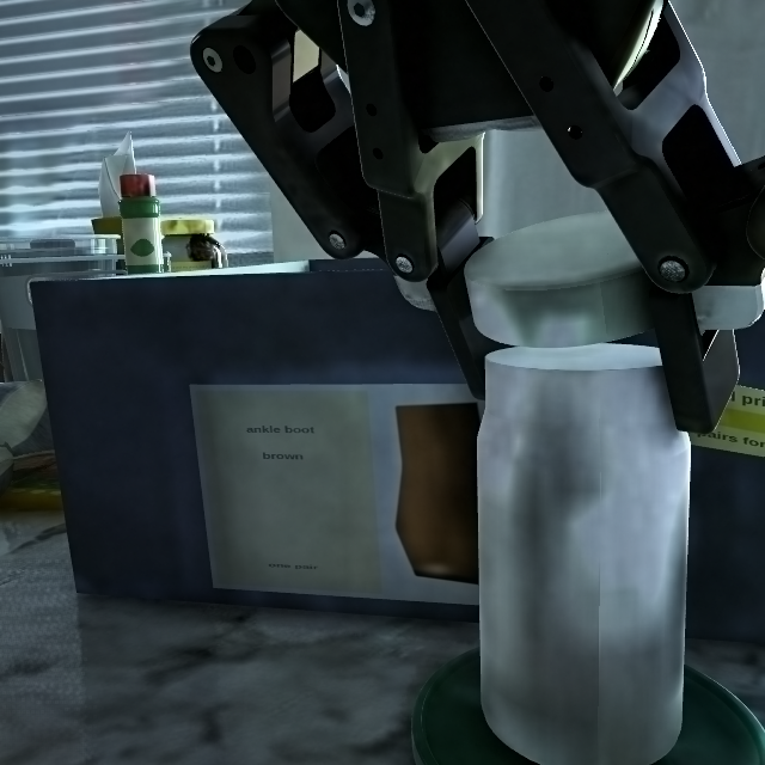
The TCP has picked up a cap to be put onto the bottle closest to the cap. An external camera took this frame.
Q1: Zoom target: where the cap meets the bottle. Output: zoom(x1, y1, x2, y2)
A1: zoom(370, 120, 700, 450)
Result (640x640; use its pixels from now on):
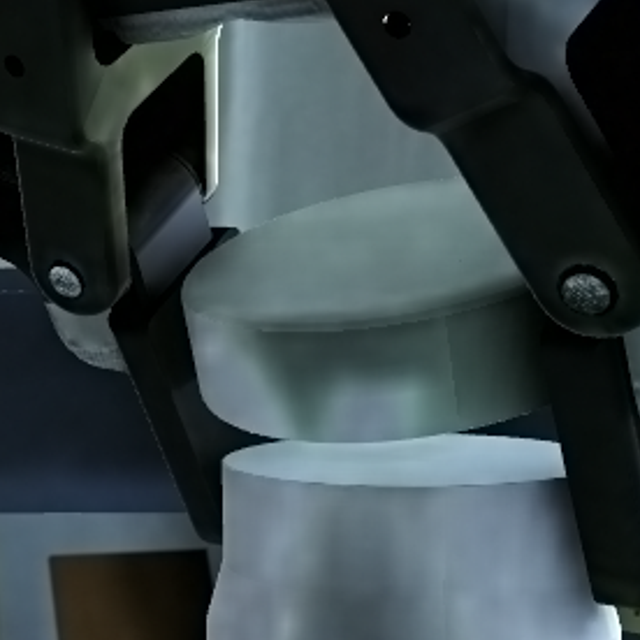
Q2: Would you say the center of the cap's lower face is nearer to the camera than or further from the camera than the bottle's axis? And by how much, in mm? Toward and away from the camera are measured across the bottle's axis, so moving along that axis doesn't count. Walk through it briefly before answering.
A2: Lower end at [411, 350], bottle at [407, 456]
Gap along the axis ≈ 12.4 mm
Pushed straight on, it lands at [410, 456]
Its miss has a component of 0.1 px further from the camera
Scale that way ≈ 1.21 px/mm
Offset = 0.1 / 1.21 = 0.1 mm
Final answer: further, 0.1 mm
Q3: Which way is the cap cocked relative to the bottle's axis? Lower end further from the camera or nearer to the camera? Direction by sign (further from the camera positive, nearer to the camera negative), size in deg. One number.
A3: 17
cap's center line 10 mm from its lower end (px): [400, 269]
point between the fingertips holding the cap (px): [444, 540]
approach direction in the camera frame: [0.04, 0.98, 0.17]
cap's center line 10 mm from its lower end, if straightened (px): [412, 263]
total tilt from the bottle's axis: 19 degrees
